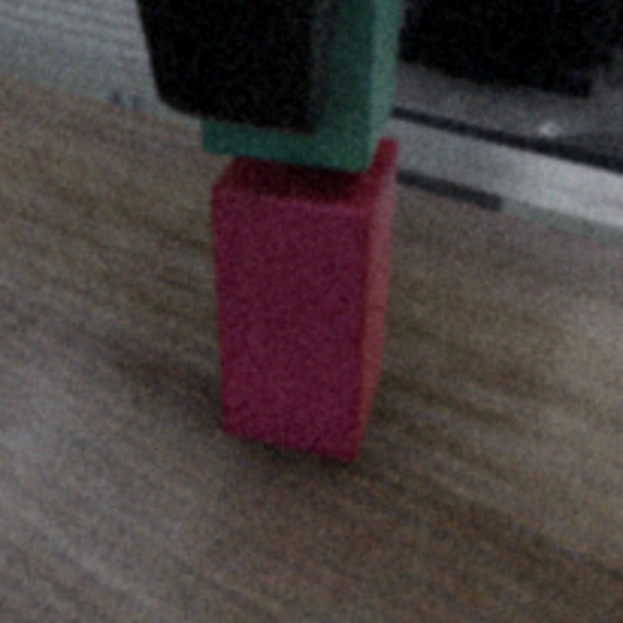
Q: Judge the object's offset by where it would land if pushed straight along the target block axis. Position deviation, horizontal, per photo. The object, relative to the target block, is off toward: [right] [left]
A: Left
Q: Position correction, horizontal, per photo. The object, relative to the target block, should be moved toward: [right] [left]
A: Right
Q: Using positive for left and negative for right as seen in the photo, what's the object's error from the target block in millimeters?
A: +1.3 mm
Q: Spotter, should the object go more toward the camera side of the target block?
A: Yes
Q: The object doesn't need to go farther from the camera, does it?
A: No, it doesn't.
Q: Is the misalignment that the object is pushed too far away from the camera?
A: Yes
